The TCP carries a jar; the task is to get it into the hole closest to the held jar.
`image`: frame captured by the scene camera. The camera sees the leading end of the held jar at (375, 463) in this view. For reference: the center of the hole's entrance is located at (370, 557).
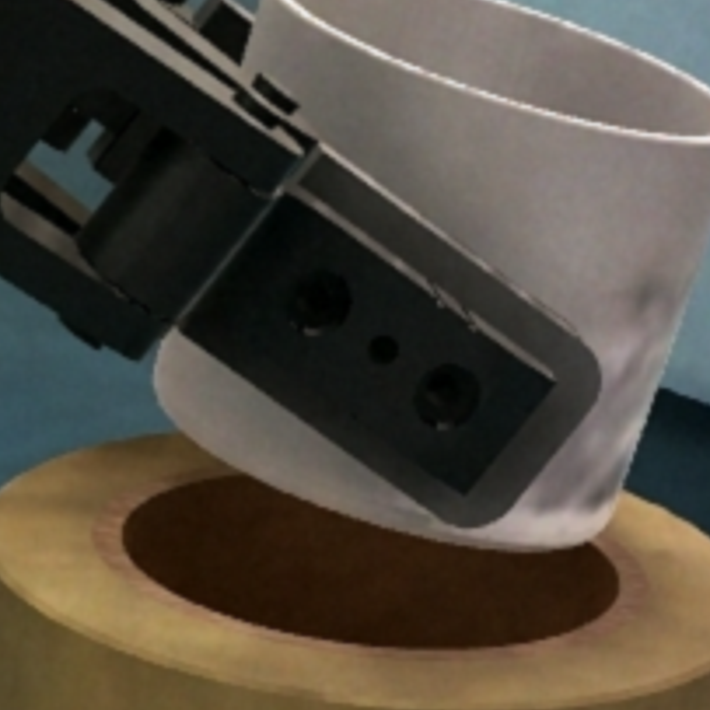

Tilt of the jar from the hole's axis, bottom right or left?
left
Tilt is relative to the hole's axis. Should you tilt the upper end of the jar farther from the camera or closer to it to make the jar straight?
closer
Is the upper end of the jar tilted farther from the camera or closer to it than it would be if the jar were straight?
farther
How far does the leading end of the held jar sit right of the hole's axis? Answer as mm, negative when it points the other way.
-0.6
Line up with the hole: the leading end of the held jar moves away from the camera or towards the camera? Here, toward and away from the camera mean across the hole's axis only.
towards
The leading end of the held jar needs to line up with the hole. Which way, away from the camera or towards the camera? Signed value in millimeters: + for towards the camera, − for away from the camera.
5.3
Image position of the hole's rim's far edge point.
(379, 475)
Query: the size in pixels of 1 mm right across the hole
9.9
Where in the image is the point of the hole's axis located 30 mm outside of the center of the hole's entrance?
(402, 274)
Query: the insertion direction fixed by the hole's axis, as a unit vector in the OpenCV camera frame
[-0.10, 0.94, 0.32]
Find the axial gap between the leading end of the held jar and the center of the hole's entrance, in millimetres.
8.1
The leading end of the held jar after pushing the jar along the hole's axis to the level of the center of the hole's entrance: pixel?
(367, 538)
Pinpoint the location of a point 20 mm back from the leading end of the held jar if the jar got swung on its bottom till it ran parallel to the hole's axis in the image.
(396, 276)
